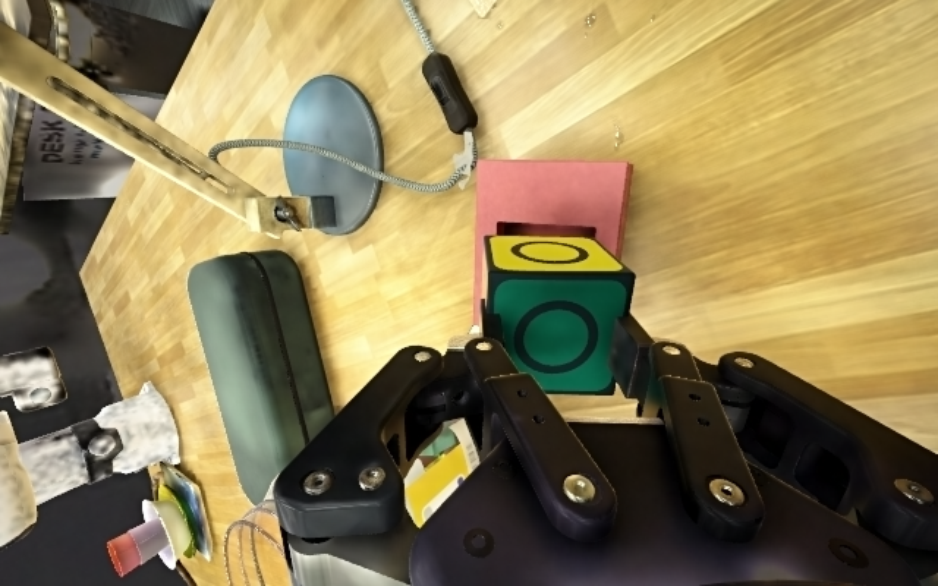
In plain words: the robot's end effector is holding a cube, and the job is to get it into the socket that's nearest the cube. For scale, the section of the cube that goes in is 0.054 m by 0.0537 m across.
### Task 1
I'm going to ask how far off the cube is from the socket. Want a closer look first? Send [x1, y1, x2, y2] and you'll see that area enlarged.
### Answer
[460, 170, 660, 370]
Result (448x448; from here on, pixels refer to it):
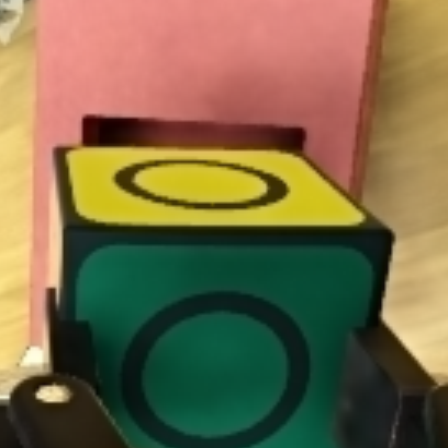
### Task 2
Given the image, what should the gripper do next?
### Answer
Tilt the cube's back end 17° left and 6° toward the top of the picture, pivoting on its leading end. Shift the cube 1 mm left and 1 mm toward the top of the picture. Then slide it straight in.
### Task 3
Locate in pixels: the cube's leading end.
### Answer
(167, 261)
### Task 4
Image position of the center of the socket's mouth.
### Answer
(182, 228)
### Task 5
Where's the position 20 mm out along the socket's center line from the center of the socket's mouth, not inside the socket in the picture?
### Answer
(170, 246)
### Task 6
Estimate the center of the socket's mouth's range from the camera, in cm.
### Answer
23.5 cm
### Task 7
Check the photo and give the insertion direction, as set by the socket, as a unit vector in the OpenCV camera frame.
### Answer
[0.30, -0.26, 0.92]
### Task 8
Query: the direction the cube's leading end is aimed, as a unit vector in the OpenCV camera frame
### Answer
[0.01, -0.37, 0.93]
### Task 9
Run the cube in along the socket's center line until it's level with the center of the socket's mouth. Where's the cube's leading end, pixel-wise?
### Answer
(185, 232)
